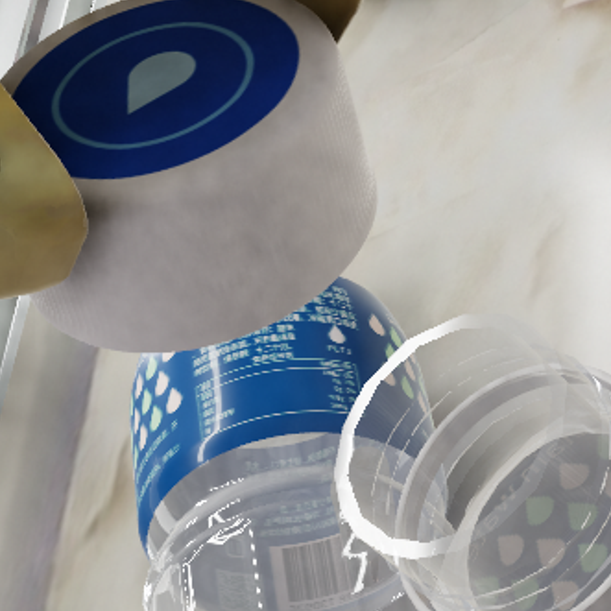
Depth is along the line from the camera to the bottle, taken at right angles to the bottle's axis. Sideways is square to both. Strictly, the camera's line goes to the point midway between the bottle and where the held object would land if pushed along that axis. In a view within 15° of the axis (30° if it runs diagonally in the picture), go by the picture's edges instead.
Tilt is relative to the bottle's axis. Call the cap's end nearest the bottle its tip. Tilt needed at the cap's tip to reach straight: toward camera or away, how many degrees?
Toward, 6°
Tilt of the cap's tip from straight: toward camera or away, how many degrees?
Away, 6°
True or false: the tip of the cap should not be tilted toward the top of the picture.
False
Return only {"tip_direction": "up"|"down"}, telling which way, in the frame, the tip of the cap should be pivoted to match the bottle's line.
{"tip_direction": "up"}
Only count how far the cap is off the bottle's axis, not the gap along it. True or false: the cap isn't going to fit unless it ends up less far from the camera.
True
